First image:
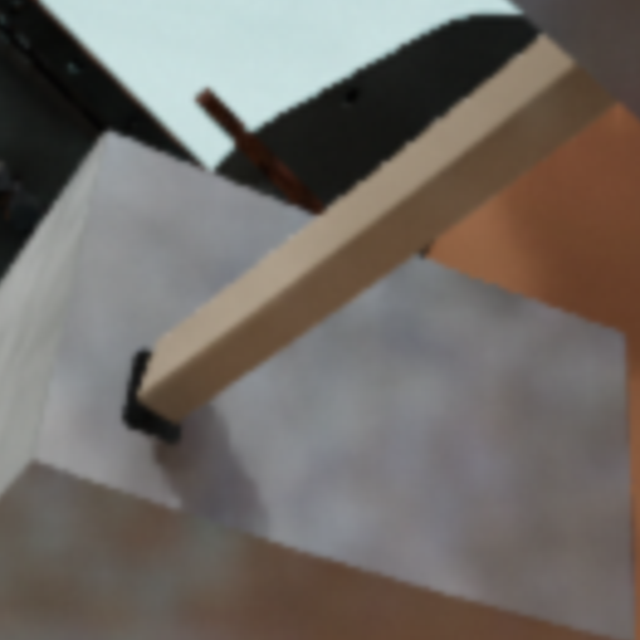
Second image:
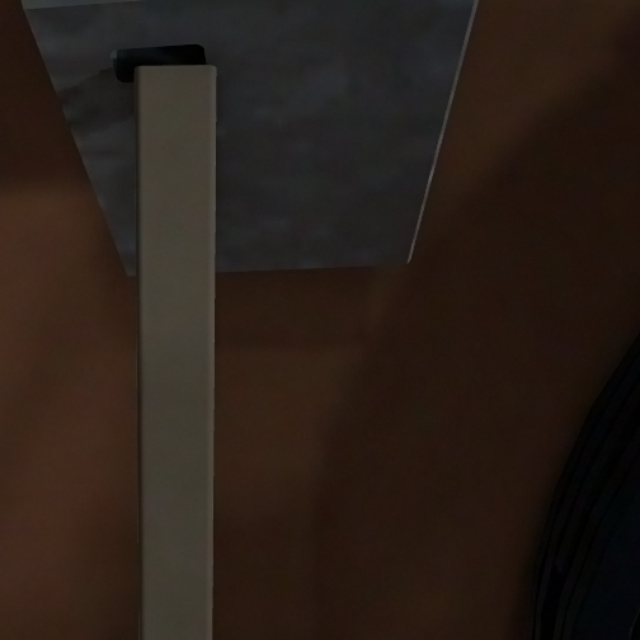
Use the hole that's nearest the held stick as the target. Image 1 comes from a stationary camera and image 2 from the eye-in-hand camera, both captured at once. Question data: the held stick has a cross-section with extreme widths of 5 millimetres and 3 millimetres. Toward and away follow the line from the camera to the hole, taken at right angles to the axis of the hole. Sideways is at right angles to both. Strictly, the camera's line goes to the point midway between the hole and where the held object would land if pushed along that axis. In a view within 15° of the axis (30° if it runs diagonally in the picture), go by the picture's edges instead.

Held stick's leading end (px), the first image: (167,380)
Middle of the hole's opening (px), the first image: (157,395)
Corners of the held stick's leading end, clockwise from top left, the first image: (158,336), (198,362), (177,425), (135,400)
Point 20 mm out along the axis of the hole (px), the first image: (318,221)
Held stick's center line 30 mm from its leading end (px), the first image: (506,126)
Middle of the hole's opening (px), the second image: (159,64)
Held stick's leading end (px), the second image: (174,75)
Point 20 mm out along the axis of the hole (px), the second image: (155,399)
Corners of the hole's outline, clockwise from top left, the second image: (108,50), (203,43), (208,77), (118,83)
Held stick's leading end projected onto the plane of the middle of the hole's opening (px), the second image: (174,65)
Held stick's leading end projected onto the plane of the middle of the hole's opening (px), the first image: (164,384)
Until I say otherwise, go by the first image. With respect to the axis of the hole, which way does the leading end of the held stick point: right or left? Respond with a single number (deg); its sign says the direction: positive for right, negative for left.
-7.3
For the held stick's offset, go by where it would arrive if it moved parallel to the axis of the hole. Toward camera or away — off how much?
1.0 mm away from the camera.
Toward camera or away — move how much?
1.0 mm toward the camera.
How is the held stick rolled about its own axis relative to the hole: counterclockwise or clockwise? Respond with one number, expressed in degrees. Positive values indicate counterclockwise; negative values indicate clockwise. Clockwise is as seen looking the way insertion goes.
-8.3
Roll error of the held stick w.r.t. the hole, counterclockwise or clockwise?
Clockwise
